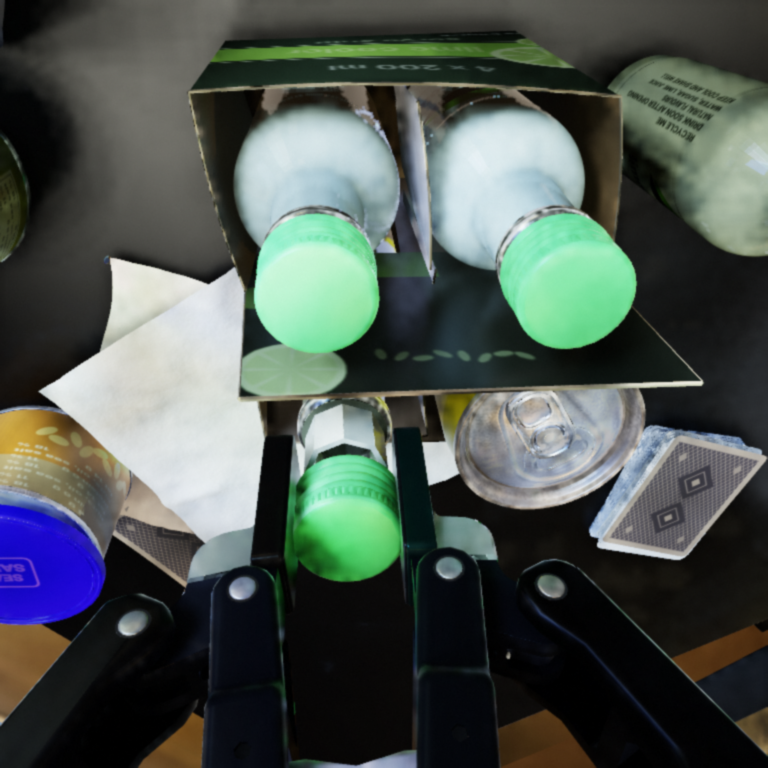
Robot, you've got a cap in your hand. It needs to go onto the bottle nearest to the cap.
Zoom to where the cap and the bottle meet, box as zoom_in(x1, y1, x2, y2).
zoom_in(210, 400, 430, 620)
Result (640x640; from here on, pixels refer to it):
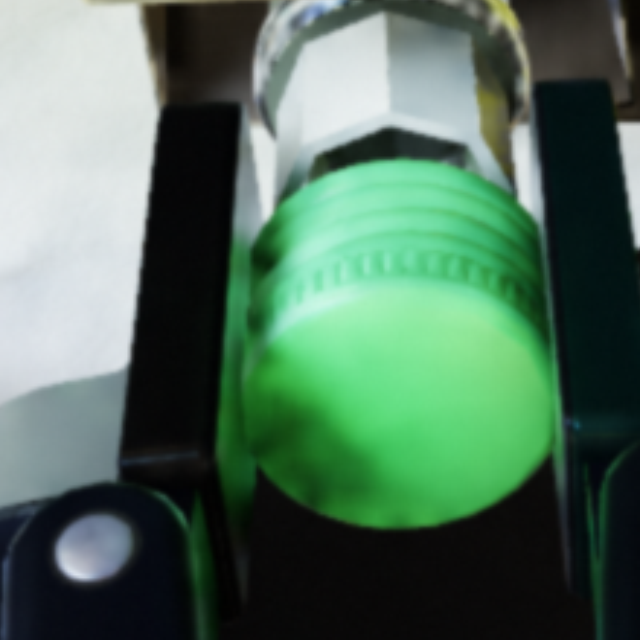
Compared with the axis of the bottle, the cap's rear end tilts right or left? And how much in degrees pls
left, 1°
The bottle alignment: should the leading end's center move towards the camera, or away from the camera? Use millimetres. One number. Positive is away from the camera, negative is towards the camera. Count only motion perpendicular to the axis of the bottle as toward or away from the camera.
-4.1
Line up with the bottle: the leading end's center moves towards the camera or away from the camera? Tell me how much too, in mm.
towards, 4.1 mm
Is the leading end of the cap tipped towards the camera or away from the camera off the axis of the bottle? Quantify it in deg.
away, 5°
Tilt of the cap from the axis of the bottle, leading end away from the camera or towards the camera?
away
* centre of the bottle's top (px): (396, 205)
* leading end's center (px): (400, 275)
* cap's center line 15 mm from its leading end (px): (403, 397)
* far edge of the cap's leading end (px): (404, 391)
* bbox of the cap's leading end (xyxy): [246, 148, 551, 391]
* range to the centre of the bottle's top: 16.1 cm
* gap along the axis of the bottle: 4.2 mm
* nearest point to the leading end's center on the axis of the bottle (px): (397, 238)
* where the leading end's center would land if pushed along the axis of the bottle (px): (398, 240)
